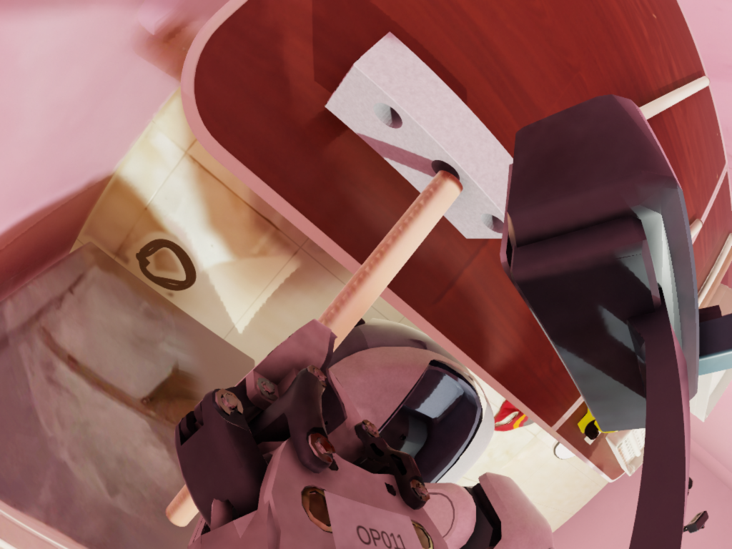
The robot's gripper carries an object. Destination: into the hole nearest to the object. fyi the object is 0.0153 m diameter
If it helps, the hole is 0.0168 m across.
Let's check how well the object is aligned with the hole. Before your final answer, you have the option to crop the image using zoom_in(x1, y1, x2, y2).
zoom_in(400, 140, 530, 270)
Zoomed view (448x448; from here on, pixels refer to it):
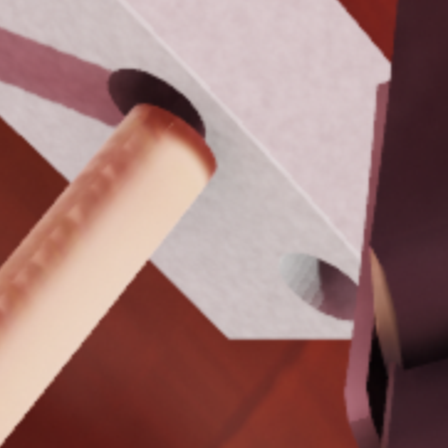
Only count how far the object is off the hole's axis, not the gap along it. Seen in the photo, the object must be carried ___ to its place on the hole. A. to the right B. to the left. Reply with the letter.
B
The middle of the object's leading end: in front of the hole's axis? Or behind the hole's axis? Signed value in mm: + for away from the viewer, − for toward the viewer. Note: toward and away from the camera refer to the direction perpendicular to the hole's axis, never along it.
0.3
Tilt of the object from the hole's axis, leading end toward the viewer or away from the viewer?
toward
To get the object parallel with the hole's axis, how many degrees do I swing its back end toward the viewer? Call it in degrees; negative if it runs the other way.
3
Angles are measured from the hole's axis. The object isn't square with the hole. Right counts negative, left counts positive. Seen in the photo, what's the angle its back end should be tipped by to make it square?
-3°
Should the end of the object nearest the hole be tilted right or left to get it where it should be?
left
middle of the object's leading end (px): (173, 141)
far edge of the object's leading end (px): (160, 158)
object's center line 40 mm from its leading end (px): (8, 345)
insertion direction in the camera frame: [0.58, -0.80, 0.14]
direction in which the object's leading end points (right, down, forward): [0.63, -0.77, 0.09]
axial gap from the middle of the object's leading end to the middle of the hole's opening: 2.6 mm
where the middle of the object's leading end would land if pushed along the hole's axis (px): (182, 129)
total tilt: 4°
